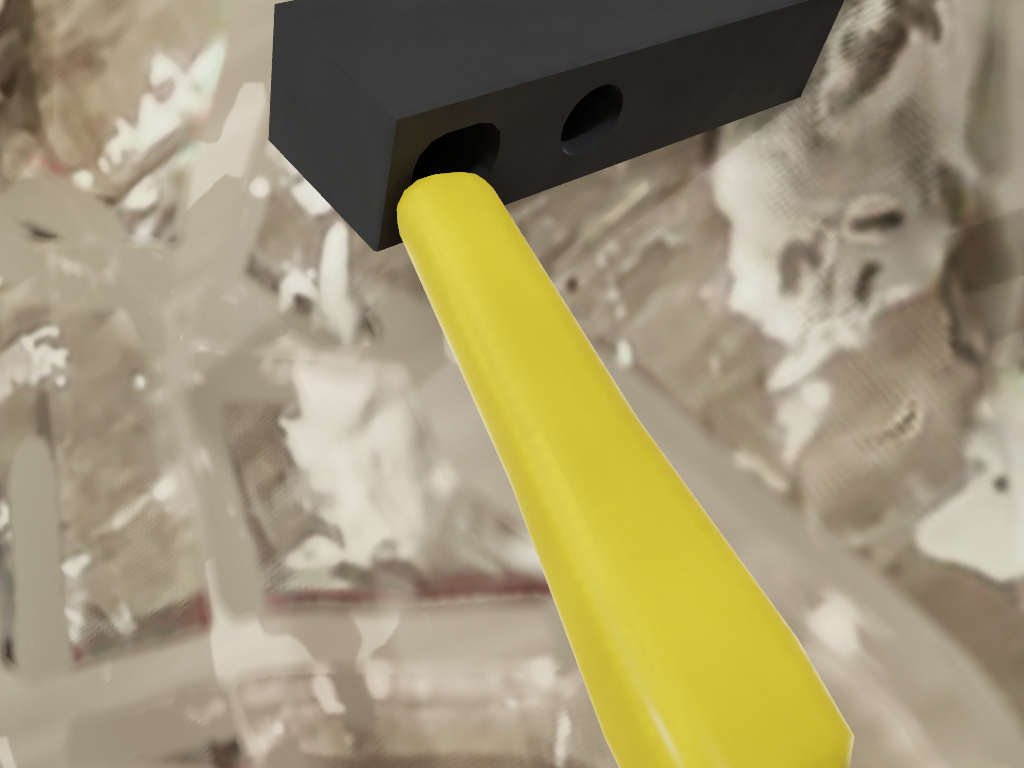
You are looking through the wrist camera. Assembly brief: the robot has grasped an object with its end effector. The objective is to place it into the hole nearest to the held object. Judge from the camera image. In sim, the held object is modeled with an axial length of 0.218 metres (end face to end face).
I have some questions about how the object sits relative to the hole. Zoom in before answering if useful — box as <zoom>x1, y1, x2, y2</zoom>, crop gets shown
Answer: <zoom>240, 0, 850, 610</zoom>
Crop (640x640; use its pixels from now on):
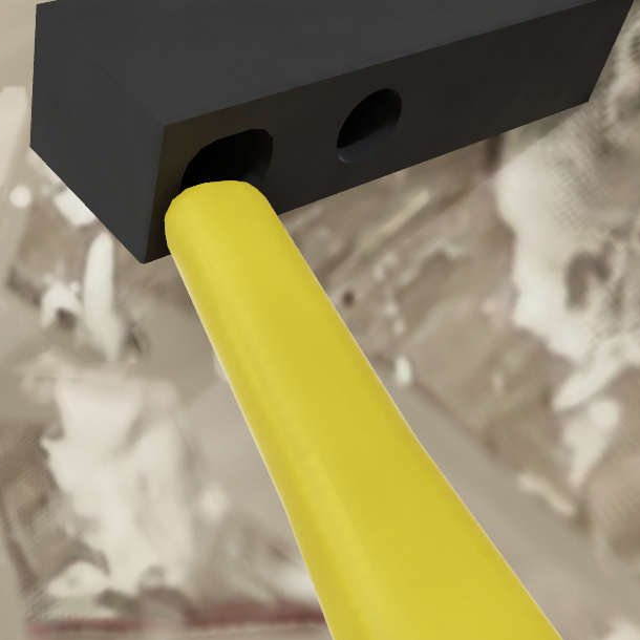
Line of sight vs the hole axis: 54.7°

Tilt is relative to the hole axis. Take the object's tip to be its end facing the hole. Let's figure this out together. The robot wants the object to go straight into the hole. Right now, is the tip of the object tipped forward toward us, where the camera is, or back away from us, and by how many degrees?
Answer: Back away from us, 11.7 degrees.
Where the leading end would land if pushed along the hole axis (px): (197, 198)

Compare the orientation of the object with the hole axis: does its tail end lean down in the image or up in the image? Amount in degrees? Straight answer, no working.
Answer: Down, 12.8°

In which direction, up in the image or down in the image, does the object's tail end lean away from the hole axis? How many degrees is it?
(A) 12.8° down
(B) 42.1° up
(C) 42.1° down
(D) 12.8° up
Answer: A
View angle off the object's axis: 45.4°
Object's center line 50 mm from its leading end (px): (354, 487)
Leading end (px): (211, 211)
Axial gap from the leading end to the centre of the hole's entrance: 3 mm
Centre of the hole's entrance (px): (226, 173)

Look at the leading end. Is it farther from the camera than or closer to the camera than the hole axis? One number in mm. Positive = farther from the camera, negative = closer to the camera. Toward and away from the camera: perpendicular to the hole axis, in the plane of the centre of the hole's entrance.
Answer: -1

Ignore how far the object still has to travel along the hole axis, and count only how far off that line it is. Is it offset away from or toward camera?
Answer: Toward
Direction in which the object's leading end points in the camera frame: [-0.37, -0.74, 0.57]
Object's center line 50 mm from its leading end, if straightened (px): (455, 449)
